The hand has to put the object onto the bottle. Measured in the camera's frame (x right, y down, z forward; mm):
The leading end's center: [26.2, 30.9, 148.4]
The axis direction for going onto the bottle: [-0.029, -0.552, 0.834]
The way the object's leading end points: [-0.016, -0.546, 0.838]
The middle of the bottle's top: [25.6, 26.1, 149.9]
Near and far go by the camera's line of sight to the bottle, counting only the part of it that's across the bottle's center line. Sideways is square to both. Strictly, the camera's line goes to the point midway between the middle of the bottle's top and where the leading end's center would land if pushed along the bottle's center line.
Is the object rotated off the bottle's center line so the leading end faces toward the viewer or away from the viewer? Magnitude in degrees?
away, 0.6°

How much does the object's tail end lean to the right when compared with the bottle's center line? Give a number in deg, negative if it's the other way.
-0.6

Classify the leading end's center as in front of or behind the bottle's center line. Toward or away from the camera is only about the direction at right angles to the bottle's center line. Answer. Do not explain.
behind
